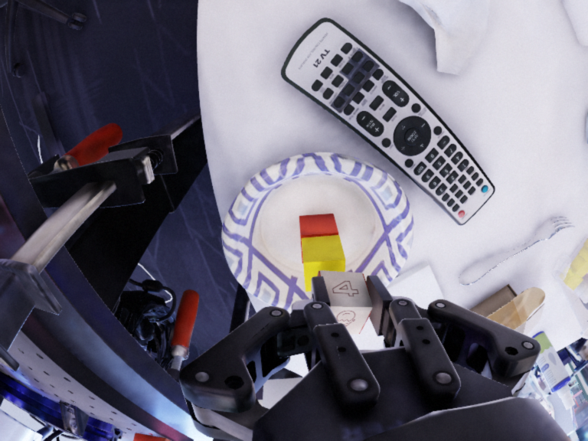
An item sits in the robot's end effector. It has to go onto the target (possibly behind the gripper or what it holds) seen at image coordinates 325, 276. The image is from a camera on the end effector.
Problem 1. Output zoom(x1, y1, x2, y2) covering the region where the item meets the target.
zoom(270, 230, 410, 370)
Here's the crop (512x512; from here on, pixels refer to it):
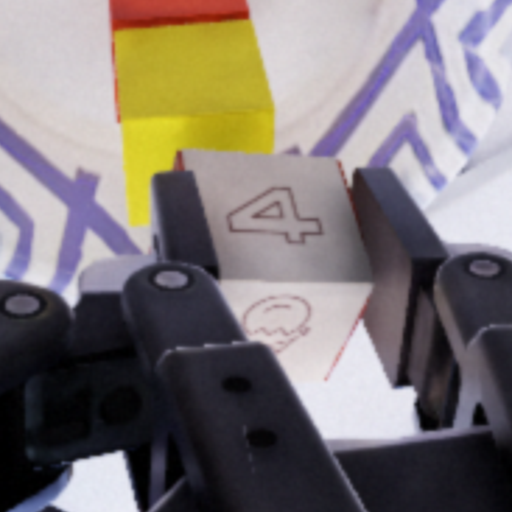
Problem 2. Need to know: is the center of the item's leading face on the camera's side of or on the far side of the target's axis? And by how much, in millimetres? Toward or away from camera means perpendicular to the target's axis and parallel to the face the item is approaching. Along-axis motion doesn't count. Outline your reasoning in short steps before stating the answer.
Leading end at (240, 207), target at (200, 171)
Gap along the axis ≈ 14.9 mm
Pushed straight on, it lands at (230, 151)
Its miss has a component of 14.4 px towards the camera
Scale that way ≈ 3.7 px/mm
Offset = 14.4 / 3.7 = 3.9 mm
Answer: camera's side, 3.9 mm
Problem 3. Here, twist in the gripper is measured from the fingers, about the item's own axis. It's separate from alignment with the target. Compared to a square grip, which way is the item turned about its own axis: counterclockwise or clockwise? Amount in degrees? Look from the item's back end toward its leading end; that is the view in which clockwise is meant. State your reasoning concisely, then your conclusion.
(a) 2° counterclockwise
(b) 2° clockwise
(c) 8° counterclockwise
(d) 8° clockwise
Across its leading end, its midline runs from (160, 203) to (317, 211)
Square in the fingers, that would run from (159, 211) to (319, 203)
So it's rolled about 8° clockwise
Answer: d
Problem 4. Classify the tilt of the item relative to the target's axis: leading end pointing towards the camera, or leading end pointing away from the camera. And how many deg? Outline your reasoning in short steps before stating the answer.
If it were straight, the item would be seen about 47° from end-on
It's seen about 48° from end-on
Its back end leans 48 - 47 = 1° away from the camera, so its leading end points towards the camera
Answer: towards, 1°
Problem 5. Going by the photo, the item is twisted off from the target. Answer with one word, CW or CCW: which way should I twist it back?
CCW
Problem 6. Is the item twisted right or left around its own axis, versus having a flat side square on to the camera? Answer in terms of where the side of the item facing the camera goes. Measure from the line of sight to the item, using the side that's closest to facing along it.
right
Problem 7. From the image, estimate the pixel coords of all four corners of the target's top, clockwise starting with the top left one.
(120, 122), (276, 108), (272, 215), (129, 228)
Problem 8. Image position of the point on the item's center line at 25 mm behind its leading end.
(262, 317)
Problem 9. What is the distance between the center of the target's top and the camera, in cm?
20.0 cm
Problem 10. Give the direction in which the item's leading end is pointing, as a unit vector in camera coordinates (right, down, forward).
[-0.04, -0.55, 0.84]
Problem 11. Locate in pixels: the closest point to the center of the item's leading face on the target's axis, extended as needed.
(208, 228)
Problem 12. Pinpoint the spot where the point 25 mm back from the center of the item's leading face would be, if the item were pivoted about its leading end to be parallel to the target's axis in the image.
(260, 316)
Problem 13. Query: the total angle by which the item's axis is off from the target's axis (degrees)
1°
